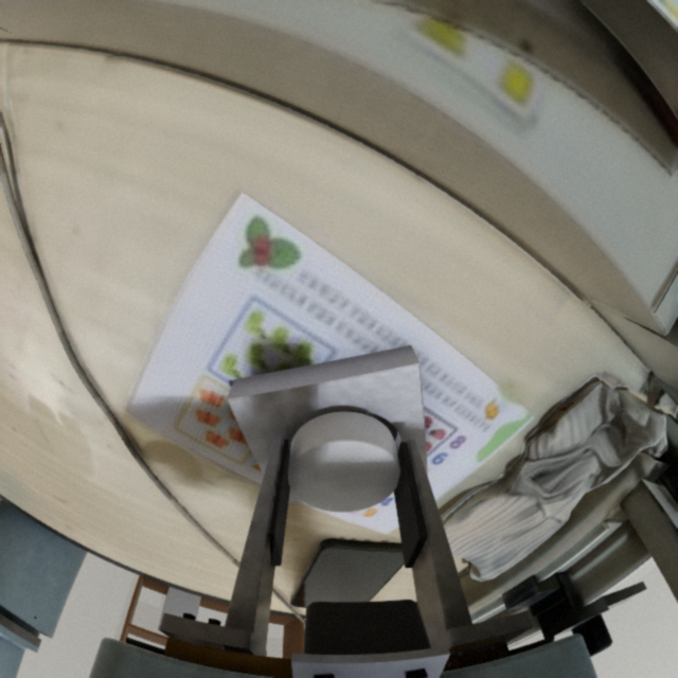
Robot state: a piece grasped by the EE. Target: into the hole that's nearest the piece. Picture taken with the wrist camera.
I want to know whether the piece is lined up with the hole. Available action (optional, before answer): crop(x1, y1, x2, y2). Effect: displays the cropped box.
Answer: crop(260, 290, 460, 490)
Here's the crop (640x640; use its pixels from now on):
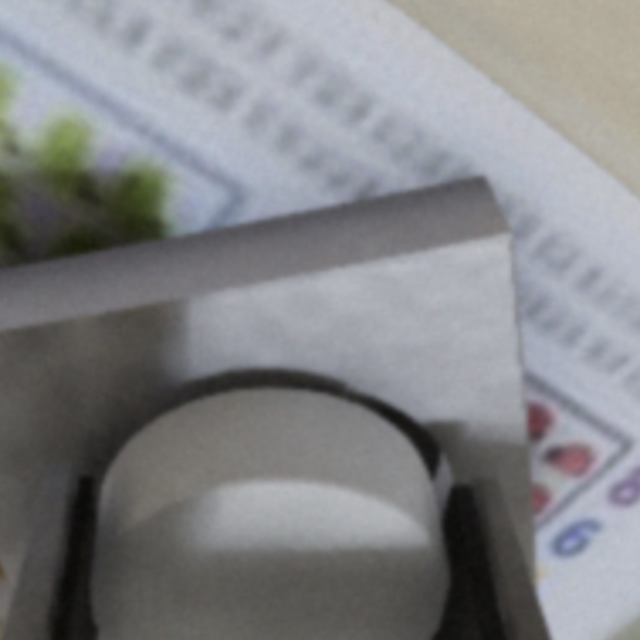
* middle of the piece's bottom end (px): (267, 516)
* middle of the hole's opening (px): (288, 513)
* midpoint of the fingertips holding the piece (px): (270, 546)
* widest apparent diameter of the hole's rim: 332 px
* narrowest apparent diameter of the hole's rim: 230 px
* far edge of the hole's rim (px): (295, 616)
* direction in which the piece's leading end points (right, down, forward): [-0.02, -0.44, 0.90]
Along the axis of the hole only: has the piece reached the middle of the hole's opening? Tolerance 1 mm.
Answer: no
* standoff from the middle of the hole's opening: 5 mm
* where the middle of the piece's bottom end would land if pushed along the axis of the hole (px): (265, 493)
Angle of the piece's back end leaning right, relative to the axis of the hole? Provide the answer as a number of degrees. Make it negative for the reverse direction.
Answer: -1
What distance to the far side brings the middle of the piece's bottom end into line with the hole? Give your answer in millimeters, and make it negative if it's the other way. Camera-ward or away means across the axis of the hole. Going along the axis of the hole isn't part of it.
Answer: 5
